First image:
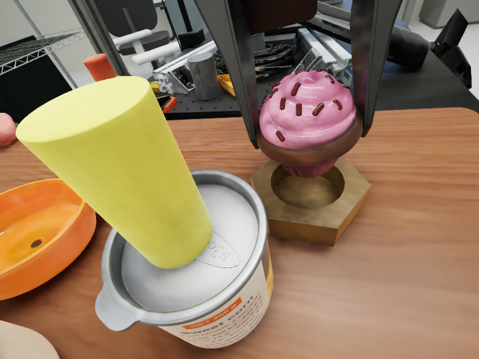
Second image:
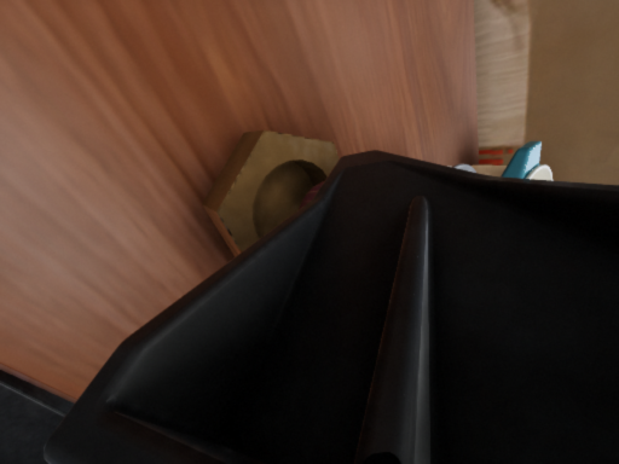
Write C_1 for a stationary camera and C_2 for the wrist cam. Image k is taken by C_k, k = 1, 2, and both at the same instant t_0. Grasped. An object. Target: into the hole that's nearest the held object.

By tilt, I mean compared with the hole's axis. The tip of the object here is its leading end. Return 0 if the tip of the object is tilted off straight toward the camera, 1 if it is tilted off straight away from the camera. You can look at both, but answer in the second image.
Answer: 0
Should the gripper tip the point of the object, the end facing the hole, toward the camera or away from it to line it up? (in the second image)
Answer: Away from it
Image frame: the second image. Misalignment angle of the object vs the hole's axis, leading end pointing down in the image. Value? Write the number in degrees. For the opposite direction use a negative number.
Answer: -1
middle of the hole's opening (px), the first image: x=306, y=180
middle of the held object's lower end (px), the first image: x=308, y=159
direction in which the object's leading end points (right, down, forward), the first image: [0.28, 0.63, 0.72]
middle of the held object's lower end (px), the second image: x=321, y=216
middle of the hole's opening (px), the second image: x=297, y=209
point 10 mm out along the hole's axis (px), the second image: x=310, y=213
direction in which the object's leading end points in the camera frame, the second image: [-0.68, -0.27, 0.68]
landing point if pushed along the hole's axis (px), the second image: x=297, y=208
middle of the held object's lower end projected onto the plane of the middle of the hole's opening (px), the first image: x=306, y=180
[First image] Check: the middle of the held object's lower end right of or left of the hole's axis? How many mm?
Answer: right, 0.4 mm
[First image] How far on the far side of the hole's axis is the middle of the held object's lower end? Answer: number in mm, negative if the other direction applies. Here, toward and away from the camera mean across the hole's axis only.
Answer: -0.2
